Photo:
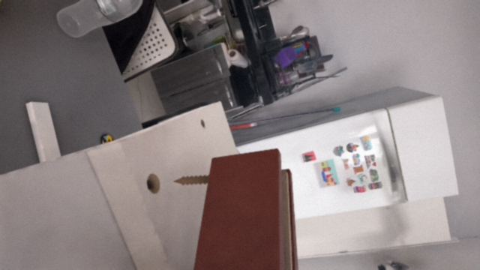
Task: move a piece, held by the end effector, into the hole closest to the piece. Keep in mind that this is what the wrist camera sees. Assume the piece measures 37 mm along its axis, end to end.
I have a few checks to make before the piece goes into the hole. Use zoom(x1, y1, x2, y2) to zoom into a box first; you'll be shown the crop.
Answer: zoom(130, 120, 230, 220)
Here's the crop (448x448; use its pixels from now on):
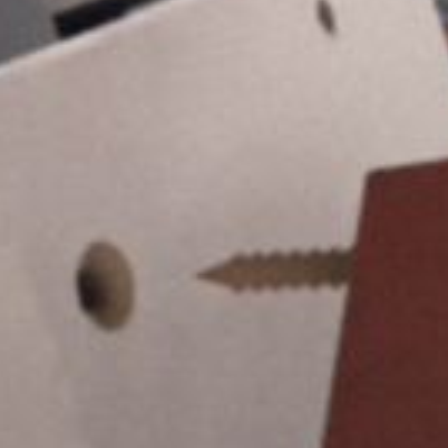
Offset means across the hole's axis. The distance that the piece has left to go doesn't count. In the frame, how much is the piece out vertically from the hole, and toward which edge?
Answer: 0.8 mm, toward the bottom edge
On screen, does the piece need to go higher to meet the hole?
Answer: Yes
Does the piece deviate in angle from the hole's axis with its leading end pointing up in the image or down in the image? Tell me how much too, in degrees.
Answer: up, 8 deg
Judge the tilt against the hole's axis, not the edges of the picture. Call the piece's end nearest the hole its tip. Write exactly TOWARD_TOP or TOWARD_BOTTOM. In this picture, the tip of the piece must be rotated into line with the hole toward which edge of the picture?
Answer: TOWARD_BOTTOM
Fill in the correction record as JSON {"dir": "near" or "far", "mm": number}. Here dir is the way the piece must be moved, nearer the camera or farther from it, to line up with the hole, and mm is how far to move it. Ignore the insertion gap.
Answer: {"dir": "near", "mm": 3.8}
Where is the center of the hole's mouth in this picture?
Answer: [106, 286]
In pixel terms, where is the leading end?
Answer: [191, 276]
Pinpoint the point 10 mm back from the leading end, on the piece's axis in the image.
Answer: [294, 270]
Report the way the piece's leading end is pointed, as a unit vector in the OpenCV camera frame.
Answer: [-0.94, 0.10, 0.32]
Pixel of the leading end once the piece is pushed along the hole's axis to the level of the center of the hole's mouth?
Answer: [135, 288]
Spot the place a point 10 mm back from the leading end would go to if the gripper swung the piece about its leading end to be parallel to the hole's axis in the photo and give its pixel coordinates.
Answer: [292, 252]
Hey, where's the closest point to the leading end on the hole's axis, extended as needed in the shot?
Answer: [164, 272]
